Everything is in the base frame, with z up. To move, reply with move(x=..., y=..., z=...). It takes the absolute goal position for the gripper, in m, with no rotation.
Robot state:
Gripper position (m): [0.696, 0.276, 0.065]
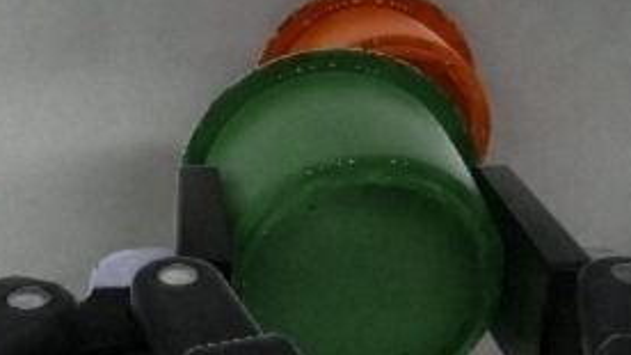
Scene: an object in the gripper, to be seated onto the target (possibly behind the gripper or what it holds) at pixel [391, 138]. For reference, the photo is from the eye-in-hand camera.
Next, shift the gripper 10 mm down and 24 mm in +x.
move(x=0.720, y=0.276, z=0.055)
